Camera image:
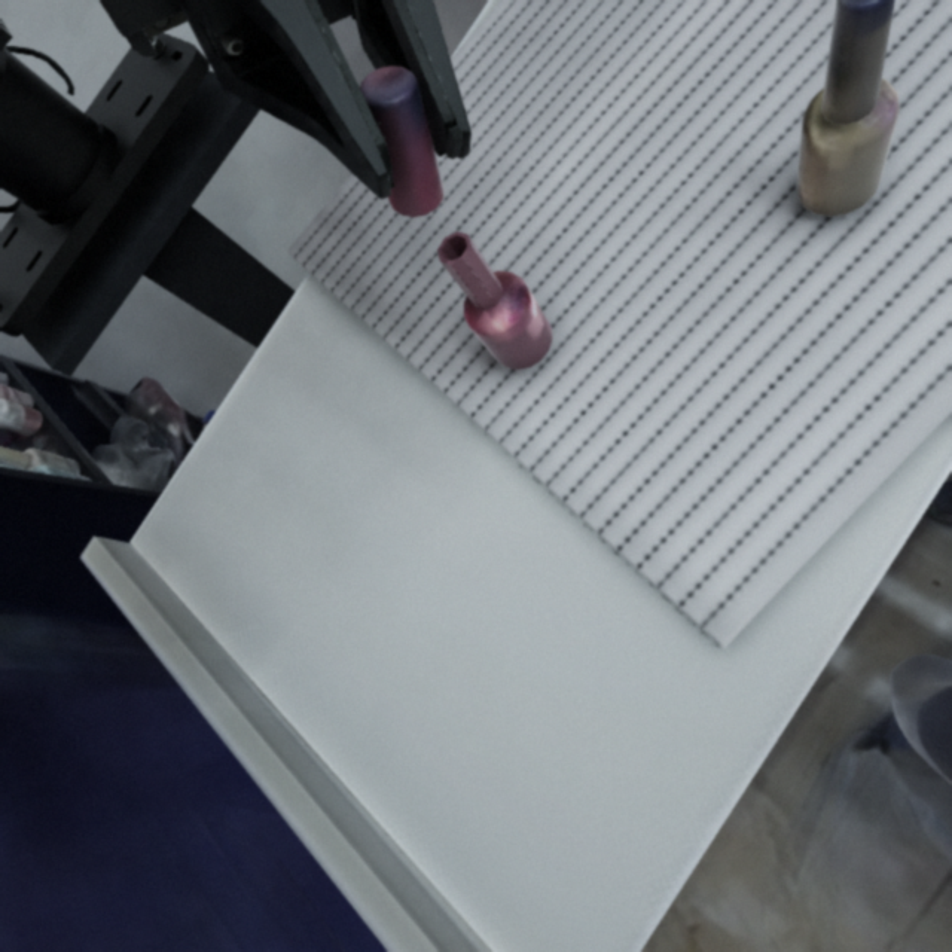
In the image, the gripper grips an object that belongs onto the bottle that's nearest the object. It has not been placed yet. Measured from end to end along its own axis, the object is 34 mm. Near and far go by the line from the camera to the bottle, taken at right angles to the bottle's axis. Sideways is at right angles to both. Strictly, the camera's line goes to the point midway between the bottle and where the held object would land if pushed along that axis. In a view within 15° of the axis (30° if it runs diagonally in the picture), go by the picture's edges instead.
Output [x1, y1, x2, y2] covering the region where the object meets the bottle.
[240, 50, 540, 350]
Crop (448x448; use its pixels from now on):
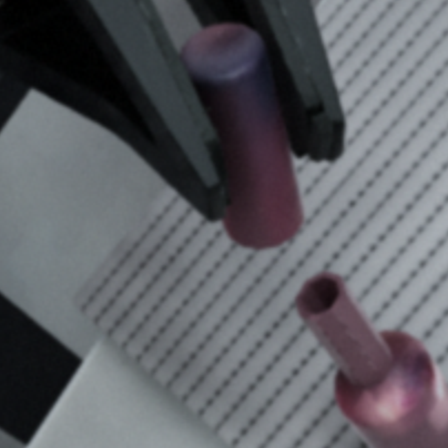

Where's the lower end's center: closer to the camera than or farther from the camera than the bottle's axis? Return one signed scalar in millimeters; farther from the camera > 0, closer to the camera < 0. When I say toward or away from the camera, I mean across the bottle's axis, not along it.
-2.6

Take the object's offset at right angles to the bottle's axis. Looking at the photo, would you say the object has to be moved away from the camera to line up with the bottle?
Yes

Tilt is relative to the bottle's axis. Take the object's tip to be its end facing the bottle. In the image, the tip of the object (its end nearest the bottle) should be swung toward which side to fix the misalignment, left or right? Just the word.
right

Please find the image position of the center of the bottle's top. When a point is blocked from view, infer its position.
(320, 295)

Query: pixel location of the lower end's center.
(265, 220)

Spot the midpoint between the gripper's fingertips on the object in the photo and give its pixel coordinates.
(273, 167)

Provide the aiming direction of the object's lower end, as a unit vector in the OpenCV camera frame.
[0.13, 0.41, 0.90]

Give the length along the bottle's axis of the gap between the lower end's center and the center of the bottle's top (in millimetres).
27.2 mm

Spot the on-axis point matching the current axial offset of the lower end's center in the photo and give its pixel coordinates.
(260, 212)

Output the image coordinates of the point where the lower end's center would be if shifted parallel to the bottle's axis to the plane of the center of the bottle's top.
(324, 304)

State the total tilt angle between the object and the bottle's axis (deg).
17°
